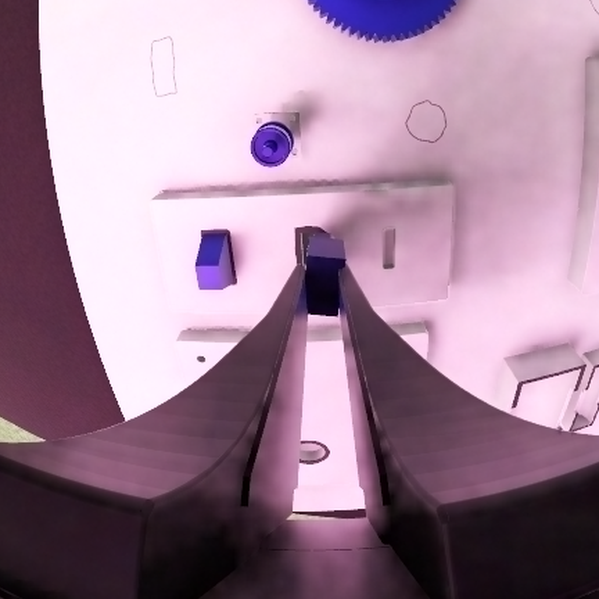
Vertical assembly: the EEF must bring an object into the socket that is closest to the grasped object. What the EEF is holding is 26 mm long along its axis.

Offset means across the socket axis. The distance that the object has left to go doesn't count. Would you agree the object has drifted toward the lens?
Yes
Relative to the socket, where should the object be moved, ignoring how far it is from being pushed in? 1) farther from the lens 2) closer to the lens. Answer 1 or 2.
1
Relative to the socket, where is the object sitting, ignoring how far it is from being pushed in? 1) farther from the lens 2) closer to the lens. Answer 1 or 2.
2
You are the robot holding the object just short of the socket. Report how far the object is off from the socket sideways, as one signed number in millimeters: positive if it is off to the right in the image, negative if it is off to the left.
+3.2 mm
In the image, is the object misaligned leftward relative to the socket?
No
